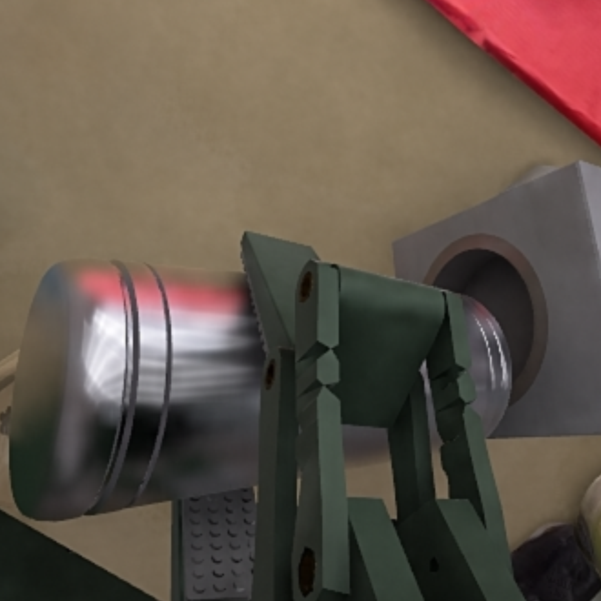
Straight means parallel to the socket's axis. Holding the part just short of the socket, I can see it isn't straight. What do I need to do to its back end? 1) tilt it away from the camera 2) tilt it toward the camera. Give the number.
1
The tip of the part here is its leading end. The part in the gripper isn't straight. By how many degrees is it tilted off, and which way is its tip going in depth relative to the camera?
2°, tip away from the camera
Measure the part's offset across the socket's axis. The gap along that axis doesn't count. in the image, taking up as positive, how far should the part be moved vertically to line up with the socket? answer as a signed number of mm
+20 mm
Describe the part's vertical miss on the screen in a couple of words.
Too far down
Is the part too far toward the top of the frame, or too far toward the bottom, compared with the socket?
Too far toward the bottom
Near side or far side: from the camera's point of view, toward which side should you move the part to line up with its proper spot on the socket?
Far side
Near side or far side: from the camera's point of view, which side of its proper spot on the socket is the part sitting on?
Near side
